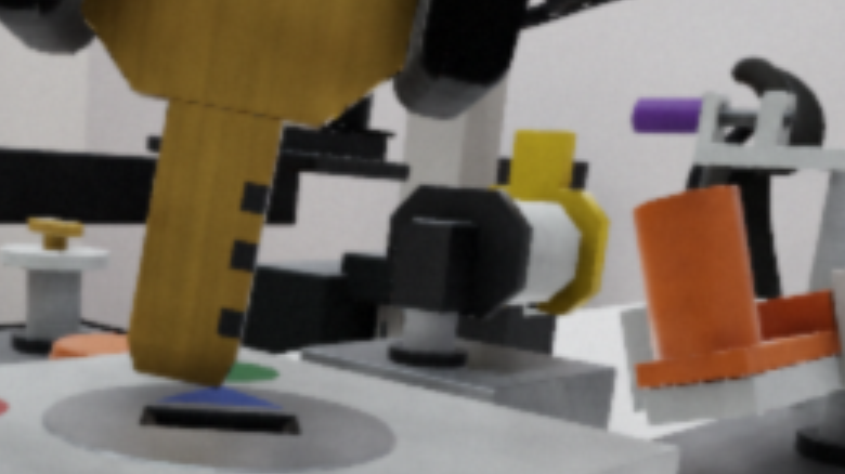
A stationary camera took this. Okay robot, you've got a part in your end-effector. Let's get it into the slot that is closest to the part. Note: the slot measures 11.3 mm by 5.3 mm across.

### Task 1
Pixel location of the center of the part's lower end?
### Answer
(177,379)
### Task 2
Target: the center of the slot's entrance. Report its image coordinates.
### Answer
(220,420)
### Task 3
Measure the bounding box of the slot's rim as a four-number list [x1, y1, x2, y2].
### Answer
[147, 407, 293, 433]
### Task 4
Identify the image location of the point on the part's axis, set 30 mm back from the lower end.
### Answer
(240,39)
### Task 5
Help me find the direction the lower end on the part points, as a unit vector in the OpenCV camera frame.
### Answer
[-0.19, 0.96, 0.23]
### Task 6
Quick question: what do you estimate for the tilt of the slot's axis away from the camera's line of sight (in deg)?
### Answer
76.6 degrees
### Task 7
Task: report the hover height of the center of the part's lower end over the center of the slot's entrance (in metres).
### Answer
0.002 m
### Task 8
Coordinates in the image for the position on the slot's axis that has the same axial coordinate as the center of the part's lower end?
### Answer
(221,401)
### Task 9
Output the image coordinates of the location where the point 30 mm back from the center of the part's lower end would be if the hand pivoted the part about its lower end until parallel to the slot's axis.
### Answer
(195,32)
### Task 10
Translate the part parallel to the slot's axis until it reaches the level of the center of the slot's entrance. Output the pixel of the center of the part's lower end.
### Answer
(176,397)
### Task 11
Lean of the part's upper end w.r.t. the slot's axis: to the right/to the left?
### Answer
right
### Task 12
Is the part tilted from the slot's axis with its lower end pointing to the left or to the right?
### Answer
left
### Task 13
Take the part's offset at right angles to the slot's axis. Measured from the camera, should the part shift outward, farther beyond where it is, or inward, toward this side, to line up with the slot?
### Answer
Inward
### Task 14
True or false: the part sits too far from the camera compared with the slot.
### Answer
True
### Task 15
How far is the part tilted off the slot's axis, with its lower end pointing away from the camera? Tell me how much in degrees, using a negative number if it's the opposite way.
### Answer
-1.1
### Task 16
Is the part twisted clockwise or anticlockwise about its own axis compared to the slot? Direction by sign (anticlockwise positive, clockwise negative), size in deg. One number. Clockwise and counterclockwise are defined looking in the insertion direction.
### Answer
-4.6
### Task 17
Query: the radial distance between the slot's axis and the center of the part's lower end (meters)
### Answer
0.009 m
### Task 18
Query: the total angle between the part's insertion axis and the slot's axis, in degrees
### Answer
7.4 degrees
